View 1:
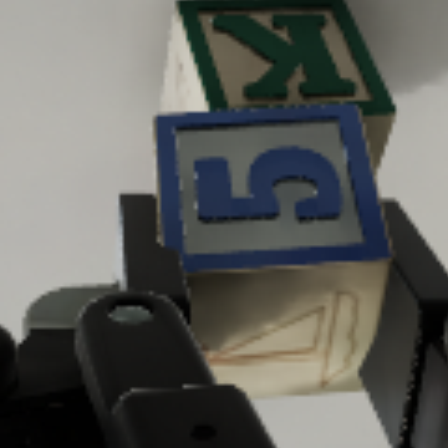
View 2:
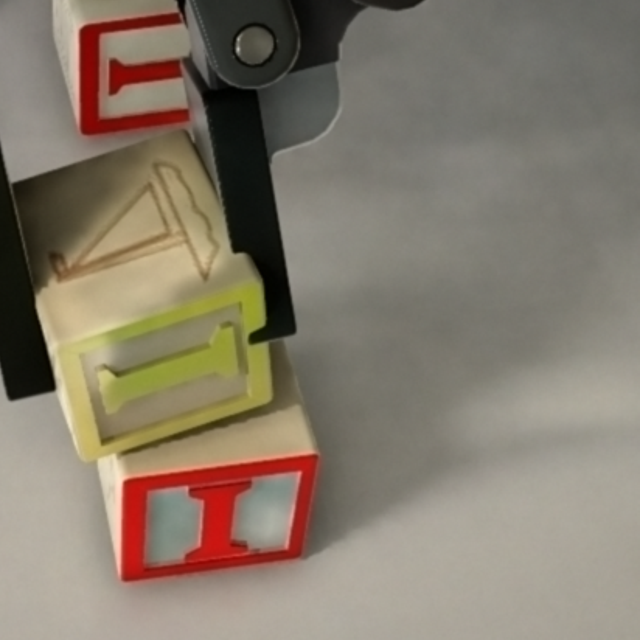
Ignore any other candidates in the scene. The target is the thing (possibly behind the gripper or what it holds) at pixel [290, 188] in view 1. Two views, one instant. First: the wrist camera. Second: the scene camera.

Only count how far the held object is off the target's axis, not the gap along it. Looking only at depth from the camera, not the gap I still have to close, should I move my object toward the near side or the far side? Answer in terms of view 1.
Toward the far side.
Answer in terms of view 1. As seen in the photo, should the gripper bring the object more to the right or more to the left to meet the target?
It should bring it more to the right.
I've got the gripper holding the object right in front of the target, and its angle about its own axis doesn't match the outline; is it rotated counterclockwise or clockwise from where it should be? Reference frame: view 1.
It's rotated 8° counterclockwise from where it should be.
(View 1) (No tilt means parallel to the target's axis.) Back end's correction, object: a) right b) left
a
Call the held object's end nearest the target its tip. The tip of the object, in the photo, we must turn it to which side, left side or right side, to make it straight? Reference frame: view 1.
left
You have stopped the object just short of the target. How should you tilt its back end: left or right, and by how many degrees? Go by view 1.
Right, 7°
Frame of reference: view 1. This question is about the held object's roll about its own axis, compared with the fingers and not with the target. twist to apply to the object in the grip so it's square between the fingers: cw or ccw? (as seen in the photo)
cw
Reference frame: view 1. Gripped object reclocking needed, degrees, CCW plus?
-6°
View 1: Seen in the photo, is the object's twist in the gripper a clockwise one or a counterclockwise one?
It's a counterclockwise twist.
